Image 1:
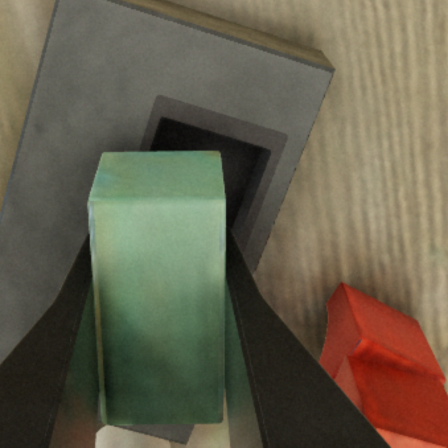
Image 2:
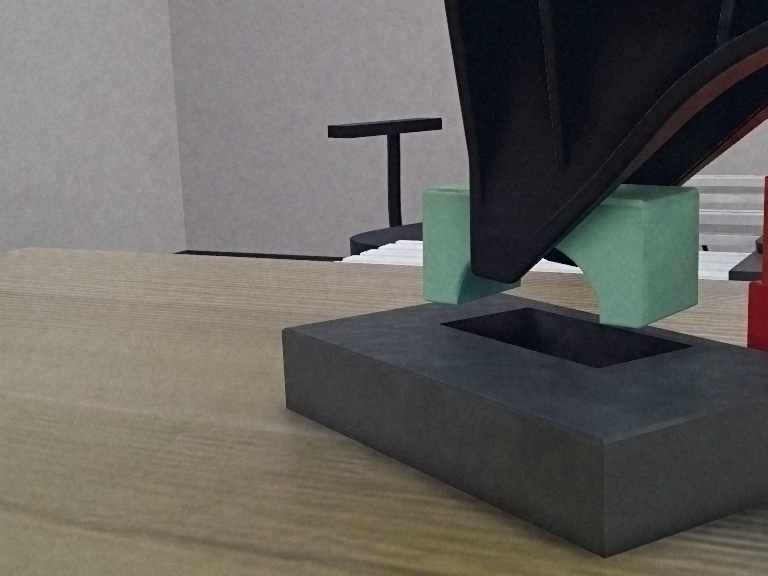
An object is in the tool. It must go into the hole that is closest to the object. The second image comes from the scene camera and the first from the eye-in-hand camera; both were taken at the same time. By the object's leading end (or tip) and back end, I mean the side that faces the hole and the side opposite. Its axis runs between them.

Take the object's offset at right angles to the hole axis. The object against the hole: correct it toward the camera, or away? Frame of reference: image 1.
toward the camera
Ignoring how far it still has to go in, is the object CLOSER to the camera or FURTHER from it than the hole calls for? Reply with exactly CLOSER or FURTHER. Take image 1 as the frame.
FURTHER
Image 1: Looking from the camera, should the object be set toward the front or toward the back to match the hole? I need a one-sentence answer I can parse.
It should be set toward the front.
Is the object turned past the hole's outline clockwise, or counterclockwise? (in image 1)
counterclockwise
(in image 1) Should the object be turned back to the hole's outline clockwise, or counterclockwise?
clockwise
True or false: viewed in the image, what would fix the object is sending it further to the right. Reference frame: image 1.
True
